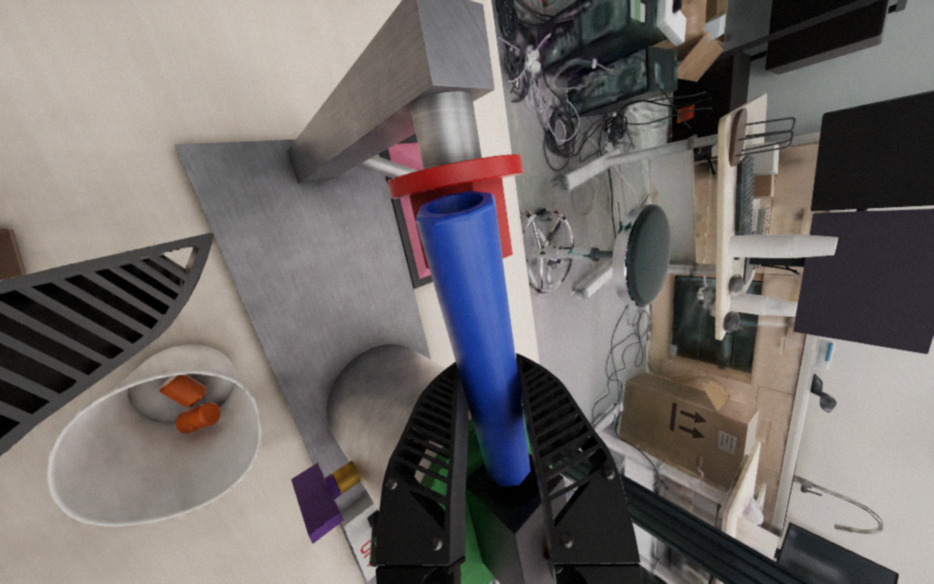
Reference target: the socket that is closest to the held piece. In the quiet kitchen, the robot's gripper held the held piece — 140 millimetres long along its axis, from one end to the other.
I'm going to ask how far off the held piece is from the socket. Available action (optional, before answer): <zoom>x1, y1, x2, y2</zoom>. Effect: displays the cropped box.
<zoom>410, 330, 640, 560</zoom>
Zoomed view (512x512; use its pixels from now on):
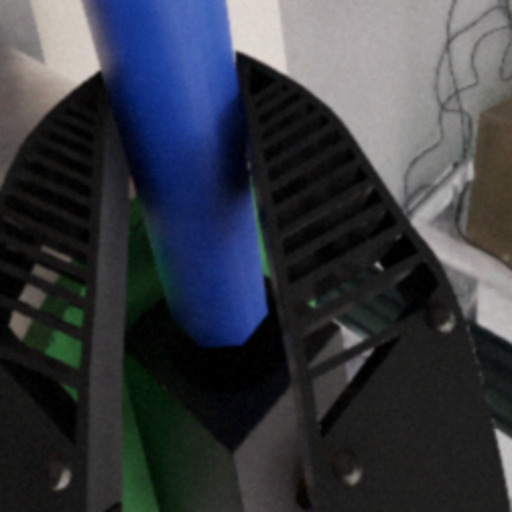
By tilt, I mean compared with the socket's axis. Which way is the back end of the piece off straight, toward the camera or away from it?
Toward the camera, by 14.6°.
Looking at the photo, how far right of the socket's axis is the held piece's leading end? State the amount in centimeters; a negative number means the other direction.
-0.02
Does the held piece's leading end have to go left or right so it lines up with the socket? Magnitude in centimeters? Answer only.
0.02 cm right
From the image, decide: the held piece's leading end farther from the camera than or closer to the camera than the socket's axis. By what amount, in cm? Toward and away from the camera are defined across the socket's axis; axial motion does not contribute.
0.24 cm farther
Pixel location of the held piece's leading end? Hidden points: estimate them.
(218, 298)
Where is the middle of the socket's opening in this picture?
(225, 332)
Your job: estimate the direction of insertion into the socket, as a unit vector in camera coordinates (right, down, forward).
[0.18, 0.93, 0.31]
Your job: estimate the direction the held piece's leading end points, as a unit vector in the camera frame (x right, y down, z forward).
[0.18, 0.82, 0.54]
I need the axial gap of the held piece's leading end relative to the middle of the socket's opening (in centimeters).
0.79
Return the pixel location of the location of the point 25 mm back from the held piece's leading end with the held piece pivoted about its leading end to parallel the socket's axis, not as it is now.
(203, 214)
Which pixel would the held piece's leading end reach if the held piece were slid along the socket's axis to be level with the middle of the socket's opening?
(222, 323)
